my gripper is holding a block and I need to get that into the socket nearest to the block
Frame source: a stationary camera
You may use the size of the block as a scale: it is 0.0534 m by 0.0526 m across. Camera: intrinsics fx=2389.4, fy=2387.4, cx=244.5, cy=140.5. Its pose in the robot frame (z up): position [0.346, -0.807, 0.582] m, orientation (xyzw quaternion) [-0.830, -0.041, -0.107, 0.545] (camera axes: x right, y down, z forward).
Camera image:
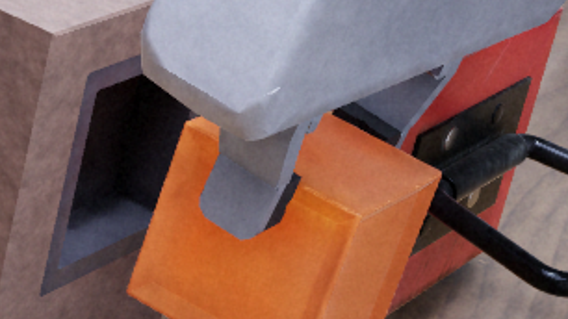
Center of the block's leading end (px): (202, 187)
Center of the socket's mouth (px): (132, 158)
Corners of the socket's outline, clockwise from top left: (97, 90), (204, 50), (164, 218), (57, 270)
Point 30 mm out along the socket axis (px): (222, 200)
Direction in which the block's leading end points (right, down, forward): [-0.83, -0.44, 0.34]
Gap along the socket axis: 23.1 mm
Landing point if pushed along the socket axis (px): (132, 154)
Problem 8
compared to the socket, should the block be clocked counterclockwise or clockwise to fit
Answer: counterclockwise
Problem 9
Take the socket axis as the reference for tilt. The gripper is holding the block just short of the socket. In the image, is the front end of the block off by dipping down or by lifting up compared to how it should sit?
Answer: up
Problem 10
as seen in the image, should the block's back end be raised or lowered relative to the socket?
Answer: it should be raised.
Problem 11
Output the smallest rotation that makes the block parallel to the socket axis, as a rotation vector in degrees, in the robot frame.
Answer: [-3, -4, -2]
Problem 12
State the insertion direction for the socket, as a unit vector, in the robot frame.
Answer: [-0.83, 0.56, 0.00]
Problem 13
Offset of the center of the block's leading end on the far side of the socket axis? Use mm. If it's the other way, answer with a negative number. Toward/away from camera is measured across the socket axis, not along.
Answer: -0.7
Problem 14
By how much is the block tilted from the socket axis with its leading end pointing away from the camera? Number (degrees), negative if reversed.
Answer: -4
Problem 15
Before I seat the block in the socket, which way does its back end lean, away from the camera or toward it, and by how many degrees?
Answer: Away from the camera, by 4 degrees.
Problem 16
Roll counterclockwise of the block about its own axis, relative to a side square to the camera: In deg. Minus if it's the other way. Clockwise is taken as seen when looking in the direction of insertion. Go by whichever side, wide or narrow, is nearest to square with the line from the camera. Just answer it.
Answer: 24
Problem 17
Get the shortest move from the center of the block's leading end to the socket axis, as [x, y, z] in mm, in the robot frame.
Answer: [0.1, 0.2, -1.0]
